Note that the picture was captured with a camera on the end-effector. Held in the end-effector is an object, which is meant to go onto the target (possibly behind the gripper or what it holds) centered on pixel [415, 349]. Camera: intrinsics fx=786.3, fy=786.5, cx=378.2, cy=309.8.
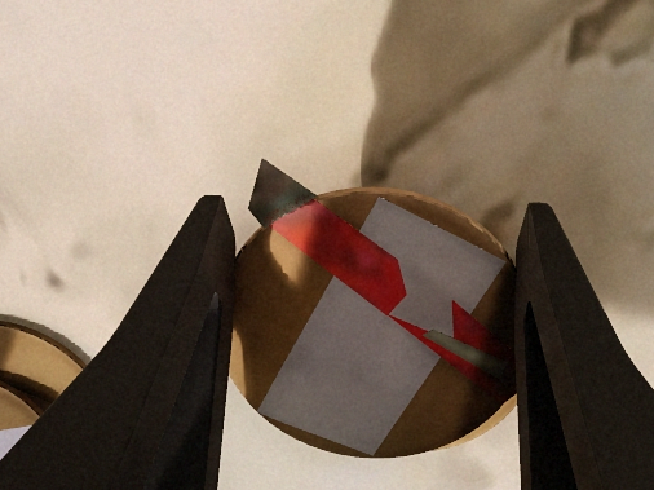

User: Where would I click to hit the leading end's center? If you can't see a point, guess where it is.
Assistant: [373, 333]
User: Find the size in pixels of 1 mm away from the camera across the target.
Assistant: 3.9
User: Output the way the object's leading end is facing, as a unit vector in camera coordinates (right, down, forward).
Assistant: [0.03, -0.51, 0.86]
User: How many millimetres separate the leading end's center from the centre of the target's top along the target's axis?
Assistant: 34.6 mm
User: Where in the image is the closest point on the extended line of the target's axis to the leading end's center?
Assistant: [417, 428]
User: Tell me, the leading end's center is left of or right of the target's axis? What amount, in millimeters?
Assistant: 8.6 mm left
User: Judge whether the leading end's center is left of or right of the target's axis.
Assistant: left
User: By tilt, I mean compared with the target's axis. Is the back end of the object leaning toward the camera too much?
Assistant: No
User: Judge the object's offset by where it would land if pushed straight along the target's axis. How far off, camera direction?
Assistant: 19.5 mm too close to the camera.
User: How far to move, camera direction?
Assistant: 19.5 mm away from the camera.
